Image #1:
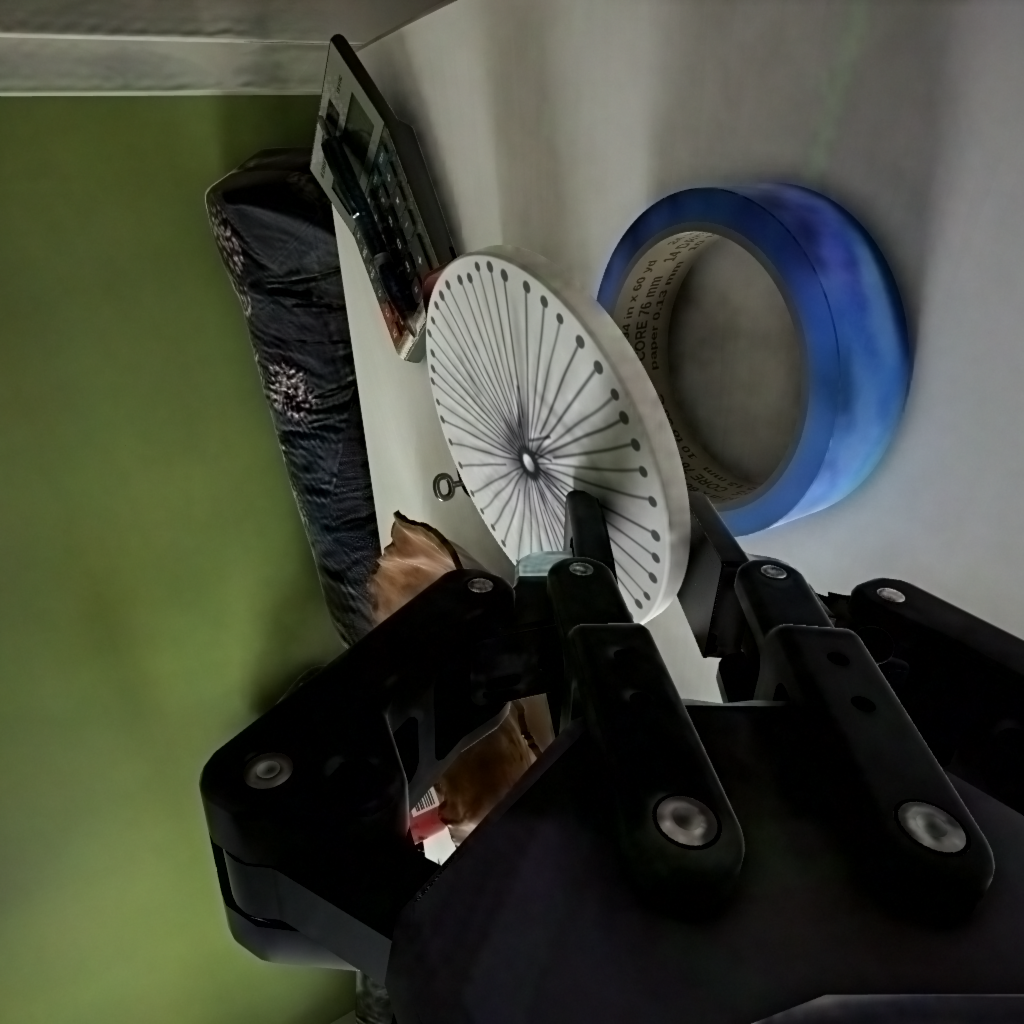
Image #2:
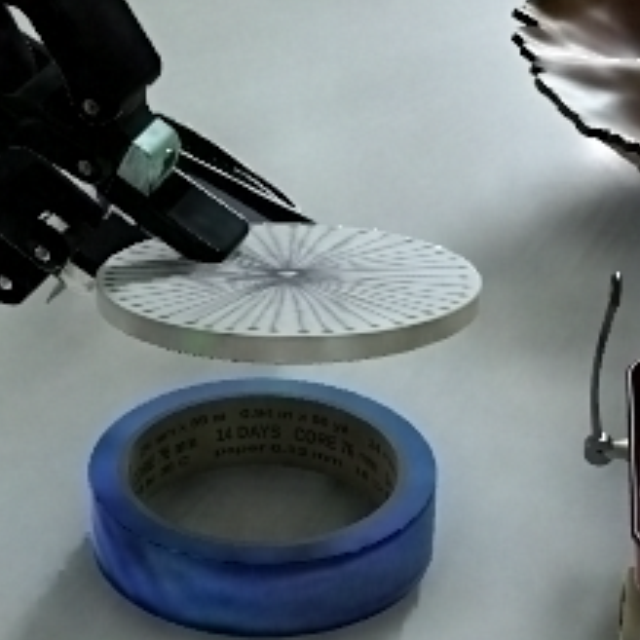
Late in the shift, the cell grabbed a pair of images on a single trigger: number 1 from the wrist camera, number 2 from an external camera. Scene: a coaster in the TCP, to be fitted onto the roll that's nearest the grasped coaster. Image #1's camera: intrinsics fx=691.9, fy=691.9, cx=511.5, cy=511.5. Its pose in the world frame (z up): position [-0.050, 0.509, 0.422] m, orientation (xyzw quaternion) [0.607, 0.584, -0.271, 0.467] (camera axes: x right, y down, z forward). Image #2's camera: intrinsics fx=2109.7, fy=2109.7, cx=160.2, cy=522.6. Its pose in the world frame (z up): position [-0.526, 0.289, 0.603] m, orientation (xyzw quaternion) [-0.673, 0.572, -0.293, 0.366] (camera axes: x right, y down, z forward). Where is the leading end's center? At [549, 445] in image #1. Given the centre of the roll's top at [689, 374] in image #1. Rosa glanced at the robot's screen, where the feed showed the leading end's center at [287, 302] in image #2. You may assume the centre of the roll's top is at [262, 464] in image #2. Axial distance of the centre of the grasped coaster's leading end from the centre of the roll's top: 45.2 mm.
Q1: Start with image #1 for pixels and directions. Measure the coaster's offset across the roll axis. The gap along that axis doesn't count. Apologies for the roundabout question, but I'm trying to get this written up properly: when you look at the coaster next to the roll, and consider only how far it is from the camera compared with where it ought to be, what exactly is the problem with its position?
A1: It's too far from the camera

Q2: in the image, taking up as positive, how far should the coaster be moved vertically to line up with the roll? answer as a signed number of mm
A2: +10.1 mm

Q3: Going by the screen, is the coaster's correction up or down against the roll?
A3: The correction is up on the screen.

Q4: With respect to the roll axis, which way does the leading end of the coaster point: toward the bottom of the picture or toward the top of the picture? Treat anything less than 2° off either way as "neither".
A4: Up

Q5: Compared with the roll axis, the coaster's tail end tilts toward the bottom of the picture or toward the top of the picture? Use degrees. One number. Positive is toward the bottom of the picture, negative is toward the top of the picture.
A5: 10.5
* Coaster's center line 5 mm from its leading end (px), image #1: [534, 452]
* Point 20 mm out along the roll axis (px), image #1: [632, 387]
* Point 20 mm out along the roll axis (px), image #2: [262, 402]
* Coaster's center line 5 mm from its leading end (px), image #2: [287, 285]
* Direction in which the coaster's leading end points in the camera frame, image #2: [0.01, 0.92, 0.40]
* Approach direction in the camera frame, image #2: [0.02, 0.83, 0.56]
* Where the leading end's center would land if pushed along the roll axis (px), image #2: [285, 445]
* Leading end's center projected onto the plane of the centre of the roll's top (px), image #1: [681, 412]
